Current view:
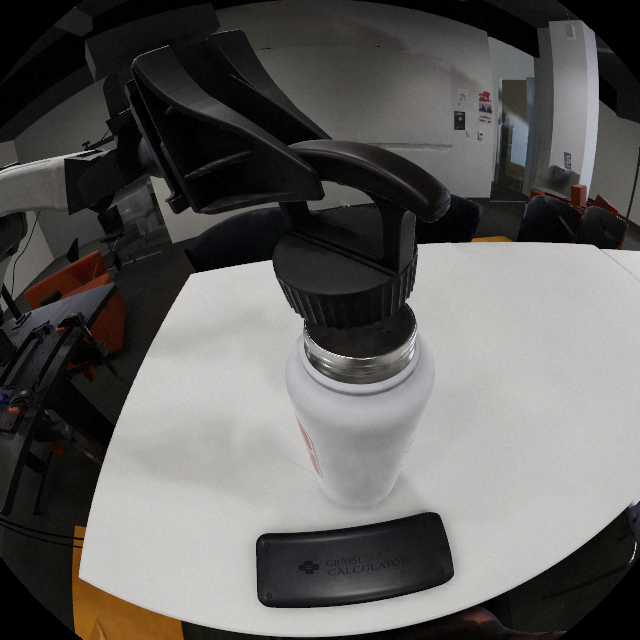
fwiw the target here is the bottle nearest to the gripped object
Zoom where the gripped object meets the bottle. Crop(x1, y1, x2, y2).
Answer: crop(130, 100, 480, 450)
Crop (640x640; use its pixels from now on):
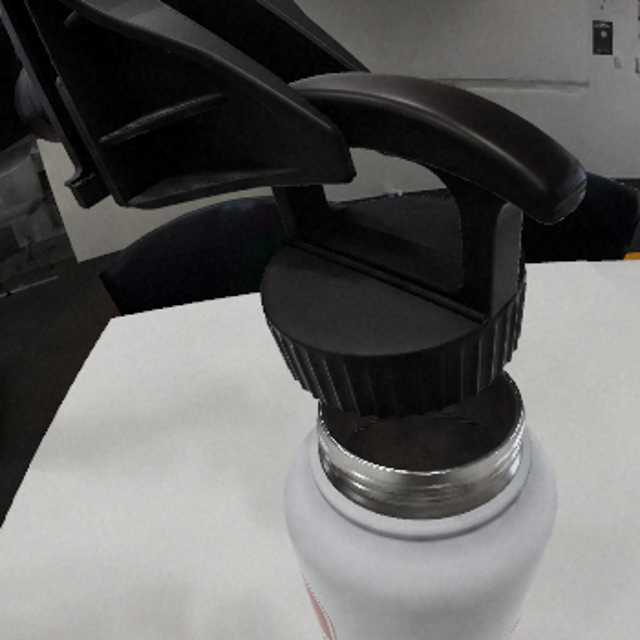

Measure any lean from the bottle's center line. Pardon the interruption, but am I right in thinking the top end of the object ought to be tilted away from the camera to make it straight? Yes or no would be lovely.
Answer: Yes

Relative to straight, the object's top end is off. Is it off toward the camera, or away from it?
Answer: toward

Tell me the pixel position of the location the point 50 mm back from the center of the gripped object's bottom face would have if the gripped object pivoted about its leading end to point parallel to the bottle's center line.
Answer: (388, 146)

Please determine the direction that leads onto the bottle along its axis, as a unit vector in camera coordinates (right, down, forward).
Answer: [0.10, 0.77, 0.63]

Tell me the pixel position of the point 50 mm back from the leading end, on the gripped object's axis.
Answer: (371, 160)

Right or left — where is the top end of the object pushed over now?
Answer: It is pushed over to the left.

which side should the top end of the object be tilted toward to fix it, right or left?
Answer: right

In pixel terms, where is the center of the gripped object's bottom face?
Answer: (399, 322)

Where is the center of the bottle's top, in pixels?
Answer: (420, 397)

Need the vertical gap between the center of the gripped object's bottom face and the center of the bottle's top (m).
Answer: 0.015 m

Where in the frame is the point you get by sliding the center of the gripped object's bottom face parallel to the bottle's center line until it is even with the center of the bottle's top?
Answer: (402, 365)

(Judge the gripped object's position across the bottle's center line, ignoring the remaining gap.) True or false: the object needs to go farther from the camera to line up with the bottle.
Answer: False

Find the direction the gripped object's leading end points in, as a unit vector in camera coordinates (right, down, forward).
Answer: [0.19, 0.62, 0.76]
